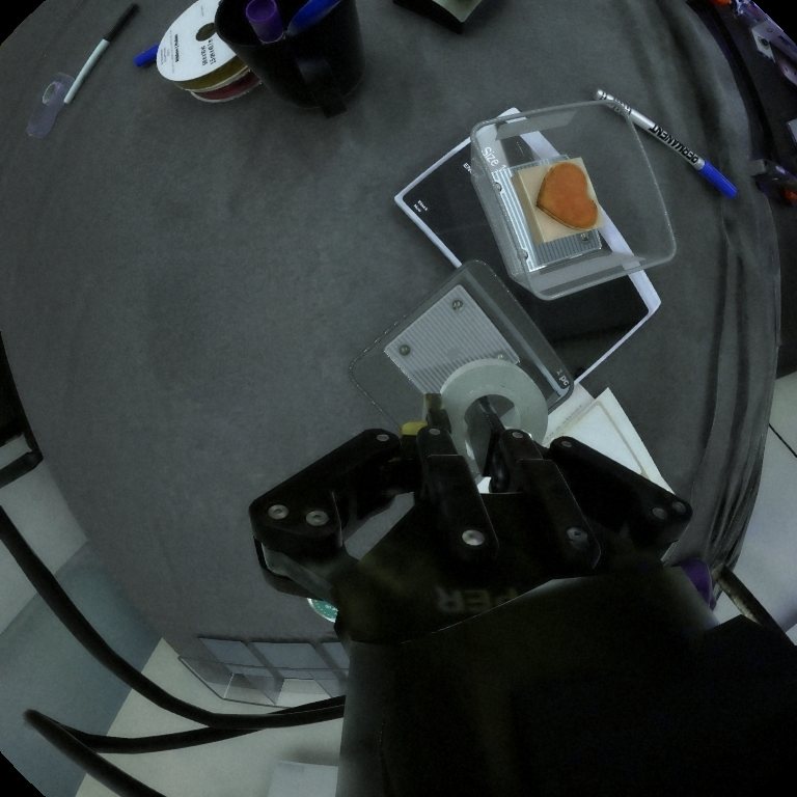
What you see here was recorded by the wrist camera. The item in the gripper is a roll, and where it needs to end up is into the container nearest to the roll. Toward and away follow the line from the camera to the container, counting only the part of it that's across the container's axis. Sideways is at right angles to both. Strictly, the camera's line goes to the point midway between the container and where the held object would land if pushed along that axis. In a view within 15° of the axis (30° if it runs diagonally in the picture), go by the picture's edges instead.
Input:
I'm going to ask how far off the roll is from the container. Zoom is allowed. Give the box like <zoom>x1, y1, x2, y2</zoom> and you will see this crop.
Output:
<zoom>320, 90, 780, 550</zoom>
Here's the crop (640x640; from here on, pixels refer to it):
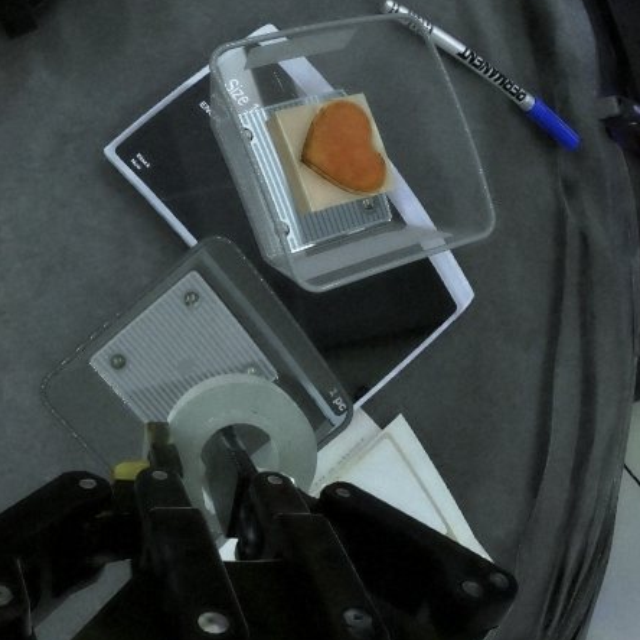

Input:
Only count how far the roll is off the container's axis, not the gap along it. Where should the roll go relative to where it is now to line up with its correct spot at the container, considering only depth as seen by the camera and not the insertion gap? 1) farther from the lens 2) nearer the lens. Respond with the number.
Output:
2

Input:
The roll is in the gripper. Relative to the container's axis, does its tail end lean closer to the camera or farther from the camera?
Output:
Closer

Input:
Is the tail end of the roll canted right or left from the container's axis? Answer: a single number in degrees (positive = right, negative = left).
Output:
-4

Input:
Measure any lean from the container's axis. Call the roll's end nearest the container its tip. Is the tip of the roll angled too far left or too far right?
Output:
Too far right

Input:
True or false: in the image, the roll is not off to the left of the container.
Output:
True

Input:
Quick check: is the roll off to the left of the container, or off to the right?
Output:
It's off to the right.

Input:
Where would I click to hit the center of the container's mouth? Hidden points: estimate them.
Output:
(204, 402)

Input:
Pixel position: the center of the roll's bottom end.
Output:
(235, 445)

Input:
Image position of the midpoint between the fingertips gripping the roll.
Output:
(186, 450)

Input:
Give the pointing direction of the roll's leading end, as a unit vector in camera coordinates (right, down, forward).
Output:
[0.15, -0.27, 0.95]

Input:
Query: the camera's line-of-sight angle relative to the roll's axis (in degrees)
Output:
18 degrees

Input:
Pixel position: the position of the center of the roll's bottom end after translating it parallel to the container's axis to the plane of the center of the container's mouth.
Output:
(225, 427)
